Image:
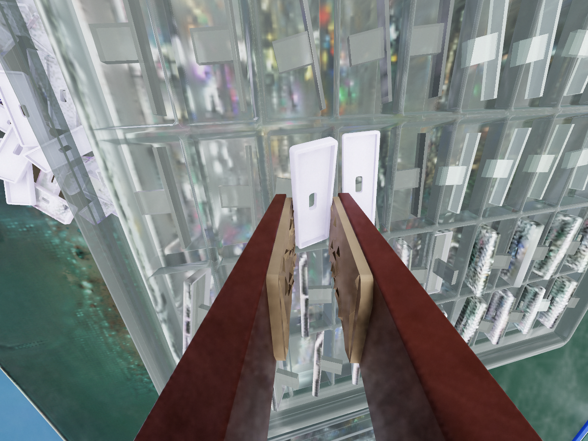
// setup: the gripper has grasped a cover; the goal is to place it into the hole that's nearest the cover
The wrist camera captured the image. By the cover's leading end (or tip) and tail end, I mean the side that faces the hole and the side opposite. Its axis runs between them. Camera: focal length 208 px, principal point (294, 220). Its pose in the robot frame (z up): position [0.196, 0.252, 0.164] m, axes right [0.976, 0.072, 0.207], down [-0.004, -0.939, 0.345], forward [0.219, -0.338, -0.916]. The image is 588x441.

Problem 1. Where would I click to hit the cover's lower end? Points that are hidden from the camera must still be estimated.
(310, 198)

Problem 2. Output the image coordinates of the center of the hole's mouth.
(304, 193)

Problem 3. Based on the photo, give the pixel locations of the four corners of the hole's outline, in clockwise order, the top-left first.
(266, 130), (333, 126), (332, 242), (278, 250)

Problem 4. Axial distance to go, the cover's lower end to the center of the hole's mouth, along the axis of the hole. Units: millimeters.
8.9 mm

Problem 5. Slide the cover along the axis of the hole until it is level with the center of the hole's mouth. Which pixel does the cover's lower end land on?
(303, 192)

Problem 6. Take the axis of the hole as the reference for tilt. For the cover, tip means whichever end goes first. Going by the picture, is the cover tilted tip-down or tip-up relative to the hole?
tip-up

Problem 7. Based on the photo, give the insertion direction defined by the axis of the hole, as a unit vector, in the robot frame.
[0.00, 0.00, -1.00]

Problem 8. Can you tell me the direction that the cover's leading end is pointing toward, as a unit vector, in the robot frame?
[-0.25, 0.32, -0.91]

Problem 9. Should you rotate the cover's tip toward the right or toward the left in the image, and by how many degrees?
Toward the right, 13°

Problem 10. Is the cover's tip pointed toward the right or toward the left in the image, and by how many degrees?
Toward the left, 13°

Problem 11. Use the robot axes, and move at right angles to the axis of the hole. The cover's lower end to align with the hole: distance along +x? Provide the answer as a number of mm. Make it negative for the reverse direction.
0.4

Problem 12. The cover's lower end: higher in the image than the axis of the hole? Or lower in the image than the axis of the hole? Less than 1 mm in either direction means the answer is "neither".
neither

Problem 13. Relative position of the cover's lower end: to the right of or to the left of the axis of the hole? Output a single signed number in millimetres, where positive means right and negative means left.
-0.3

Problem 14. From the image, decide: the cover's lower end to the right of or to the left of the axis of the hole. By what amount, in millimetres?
0.3 mm left

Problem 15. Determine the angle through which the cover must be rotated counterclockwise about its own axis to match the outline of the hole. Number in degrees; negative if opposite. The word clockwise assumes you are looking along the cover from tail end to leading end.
-7
